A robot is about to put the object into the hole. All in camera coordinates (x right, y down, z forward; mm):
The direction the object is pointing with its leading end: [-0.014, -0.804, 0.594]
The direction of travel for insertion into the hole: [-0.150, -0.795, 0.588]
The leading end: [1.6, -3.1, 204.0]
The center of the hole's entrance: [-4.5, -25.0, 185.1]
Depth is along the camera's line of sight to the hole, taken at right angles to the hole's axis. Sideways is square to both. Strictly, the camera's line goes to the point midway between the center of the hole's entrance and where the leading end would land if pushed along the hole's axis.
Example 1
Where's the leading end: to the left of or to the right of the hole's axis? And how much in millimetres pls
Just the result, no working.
right, 2 mm
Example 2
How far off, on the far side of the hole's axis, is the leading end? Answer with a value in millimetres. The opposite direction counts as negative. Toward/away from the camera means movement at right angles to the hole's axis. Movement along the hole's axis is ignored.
+29
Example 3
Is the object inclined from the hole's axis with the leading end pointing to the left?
no
